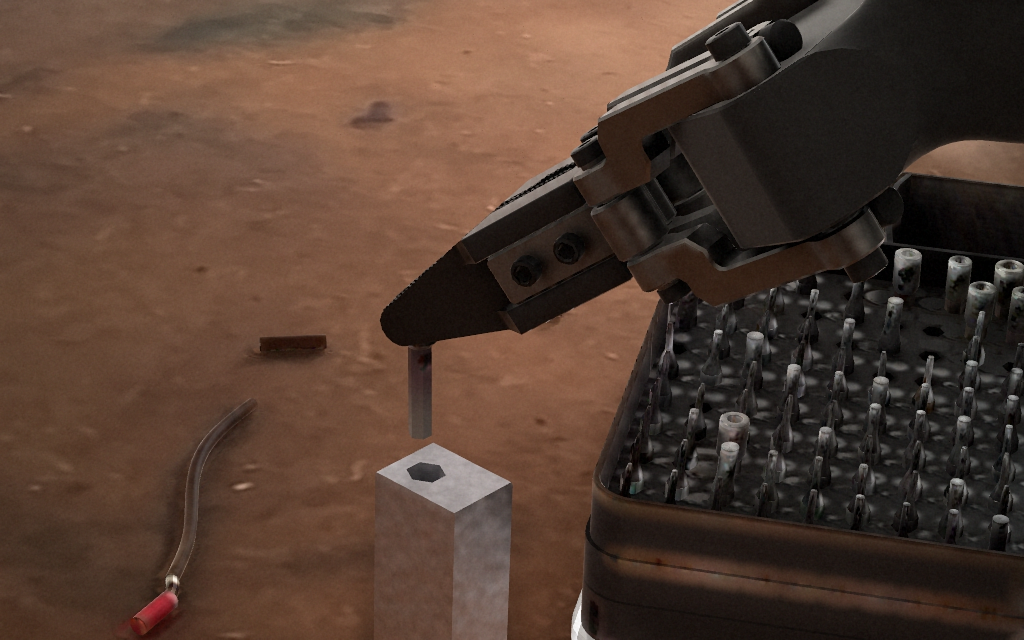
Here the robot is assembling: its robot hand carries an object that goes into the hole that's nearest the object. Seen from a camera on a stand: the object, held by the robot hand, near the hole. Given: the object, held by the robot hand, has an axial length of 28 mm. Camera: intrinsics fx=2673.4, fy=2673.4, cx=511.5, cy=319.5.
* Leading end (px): (420, 434)
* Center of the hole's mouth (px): (426, 472)
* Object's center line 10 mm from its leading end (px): (419, 387)
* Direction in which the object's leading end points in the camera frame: [-0.01, 0.90, 0.44]
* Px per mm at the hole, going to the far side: 2.7
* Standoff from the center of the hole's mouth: 7.6 mm
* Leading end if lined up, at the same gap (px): (426, 438)
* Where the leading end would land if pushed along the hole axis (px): (419, 467)

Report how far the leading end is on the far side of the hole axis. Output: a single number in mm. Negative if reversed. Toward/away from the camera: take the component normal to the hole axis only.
1.6

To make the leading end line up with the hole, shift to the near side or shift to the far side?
Near side

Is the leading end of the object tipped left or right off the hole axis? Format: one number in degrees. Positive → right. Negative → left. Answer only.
1

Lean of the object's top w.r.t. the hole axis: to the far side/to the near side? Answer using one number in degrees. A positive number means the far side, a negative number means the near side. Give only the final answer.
2

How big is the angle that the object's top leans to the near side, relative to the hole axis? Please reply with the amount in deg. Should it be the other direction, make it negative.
-2
